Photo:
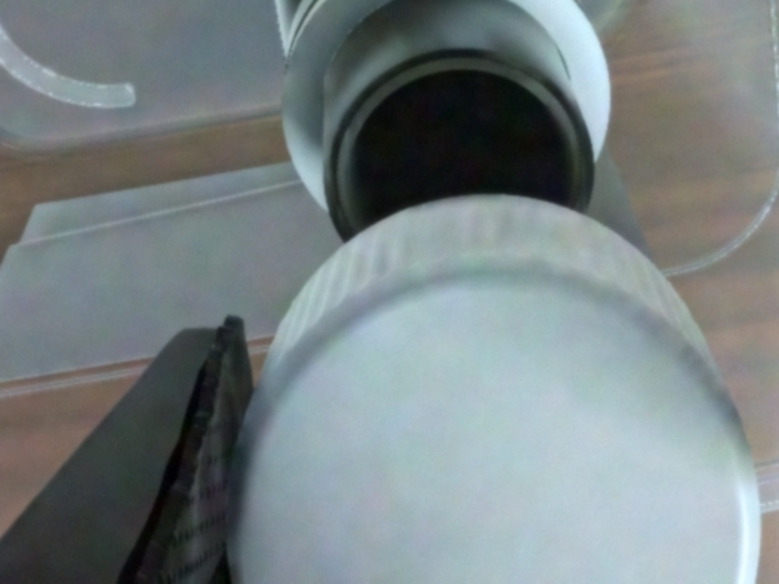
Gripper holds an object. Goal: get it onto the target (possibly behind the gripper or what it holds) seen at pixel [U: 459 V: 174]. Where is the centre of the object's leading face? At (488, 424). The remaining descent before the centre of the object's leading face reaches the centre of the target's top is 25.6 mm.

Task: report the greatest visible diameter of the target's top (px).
275
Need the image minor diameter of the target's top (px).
253
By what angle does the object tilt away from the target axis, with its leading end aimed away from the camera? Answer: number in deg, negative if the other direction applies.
+14
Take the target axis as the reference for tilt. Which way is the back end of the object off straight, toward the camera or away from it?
Toward the camera, by 14°.
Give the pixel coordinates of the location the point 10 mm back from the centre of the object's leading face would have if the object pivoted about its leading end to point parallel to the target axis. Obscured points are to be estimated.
(504, 523)
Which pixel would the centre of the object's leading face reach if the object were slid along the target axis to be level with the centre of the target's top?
(458, 242)
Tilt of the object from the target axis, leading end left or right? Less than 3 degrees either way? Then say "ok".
ok
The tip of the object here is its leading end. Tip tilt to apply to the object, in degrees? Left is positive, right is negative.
+2°
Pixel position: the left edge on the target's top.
(323, 199)
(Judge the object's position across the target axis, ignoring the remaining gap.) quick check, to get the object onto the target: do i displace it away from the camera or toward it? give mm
toward the camera, 5.8 mm
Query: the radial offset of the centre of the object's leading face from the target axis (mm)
5.9
